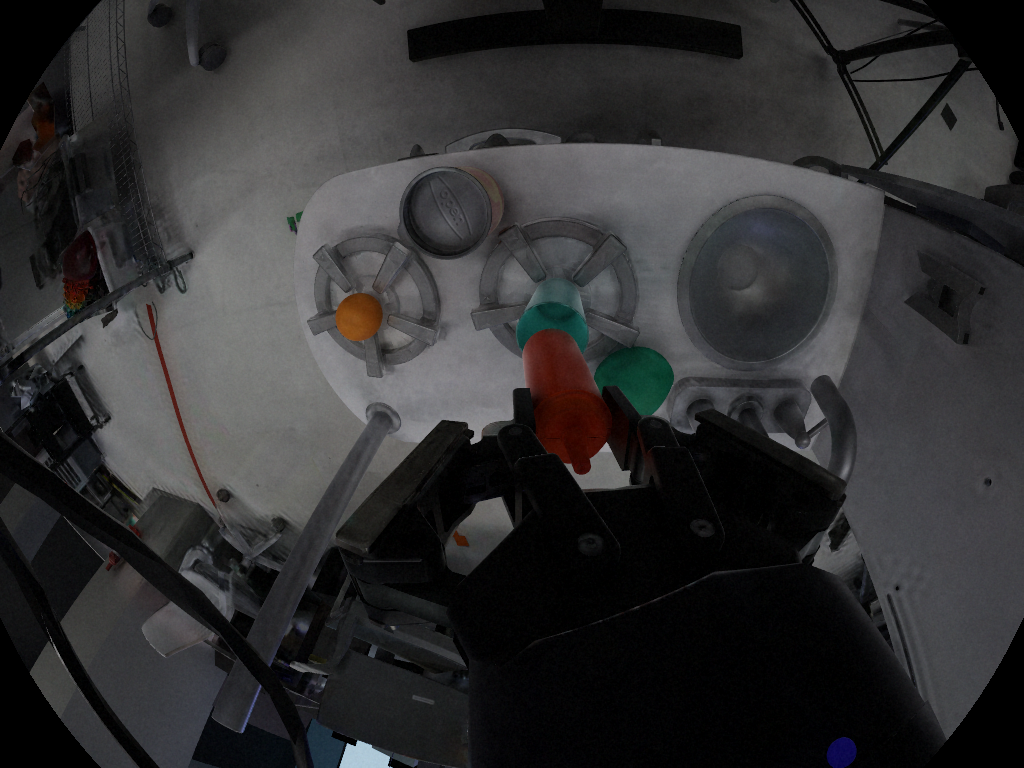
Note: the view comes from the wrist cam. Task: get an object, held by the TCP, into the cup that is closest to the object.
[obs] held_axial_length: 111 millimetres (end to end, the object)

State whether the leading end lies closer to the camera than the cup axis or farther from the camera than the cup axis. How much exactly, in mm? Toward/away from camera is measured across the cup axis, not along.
farther, 1.8 mm

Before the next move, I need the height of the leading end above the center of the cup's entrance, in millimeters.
22.6 mm

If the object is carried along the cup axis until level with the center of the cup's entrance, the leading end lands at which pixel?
[553, 338]

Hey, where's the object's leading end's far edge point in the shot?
[547, 381]

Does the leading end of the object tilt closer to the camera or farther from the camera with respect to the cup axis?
farther

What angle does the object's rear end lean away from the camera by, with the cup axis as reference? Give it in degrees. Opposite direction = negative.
-10

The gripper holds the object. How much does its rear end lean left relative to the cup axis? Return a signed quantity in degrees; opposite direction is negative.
-8

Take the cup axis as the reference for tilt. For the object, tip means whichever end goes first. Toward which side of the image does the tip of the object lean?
Left

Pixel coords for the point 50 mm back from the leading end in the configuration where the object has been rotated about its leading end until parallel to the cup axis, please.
[544, 403]

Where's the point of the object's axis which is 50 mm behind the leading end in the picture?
[561, 391]

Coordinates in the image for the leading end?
[550, 355]

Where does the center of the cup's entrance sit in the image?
[552, 335]

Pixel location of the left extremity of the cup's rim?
[517, 331]

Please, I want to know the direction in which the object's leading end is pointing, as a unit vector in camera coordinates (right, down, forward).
[-0.01, -0.42, 0.91]

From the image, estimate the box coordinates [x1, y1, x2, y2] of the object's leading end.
[522, 327, 578, 381]

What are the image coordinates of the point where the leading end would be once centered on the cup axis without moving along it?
[549, 352]
